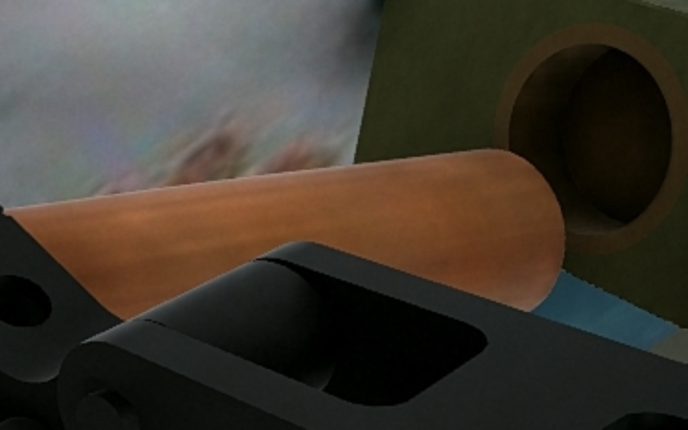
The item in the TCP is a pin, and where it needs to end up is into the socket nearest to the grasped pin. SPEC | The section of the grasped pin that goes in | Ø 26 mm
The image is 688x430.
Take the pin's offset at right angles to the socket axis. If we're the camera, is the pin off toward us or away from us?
away from us

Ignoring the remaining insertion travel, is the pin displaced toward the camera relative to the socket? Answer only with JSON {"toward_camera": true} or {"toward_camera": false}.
{"toward_camera": false}

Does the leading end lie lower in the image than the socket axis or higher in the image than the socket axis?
Lower

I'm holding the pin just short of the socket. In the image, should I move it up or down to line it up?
up

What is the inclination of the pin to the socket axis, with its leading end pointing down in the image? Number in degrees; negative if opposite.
-1

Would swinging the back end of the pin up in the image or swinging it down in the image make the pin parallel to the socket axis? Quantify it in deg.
Up, 1 degree

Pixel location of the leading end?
[500, 232]

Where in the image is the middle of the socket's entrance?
[585, 139]

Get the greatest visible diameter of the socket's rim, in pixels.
191 px

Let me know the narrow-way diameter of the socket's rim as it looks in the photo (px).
163 px

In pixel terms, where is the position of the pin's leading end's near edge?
[571, 225]

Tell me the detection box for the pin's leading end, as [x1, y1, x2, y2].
[435, 149, 571, 315]

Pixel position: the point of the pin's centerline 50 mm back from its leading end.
[238, 278]

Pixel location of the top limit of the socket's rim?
[573, 42]

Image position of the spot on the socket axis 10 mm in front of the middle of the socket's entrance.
[541, 144]

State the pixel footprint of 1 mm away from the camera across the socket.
5.6

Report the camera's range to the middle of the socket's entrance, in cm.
21.7 cm

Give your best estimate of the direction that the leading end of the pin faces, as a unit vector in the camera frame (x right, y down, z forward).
[0.84, -0.14, 0.53]

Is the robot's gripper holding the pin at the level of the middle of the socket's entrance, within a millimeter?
No

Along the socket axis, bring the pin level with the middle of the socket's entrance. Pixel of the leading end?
[566, 222]
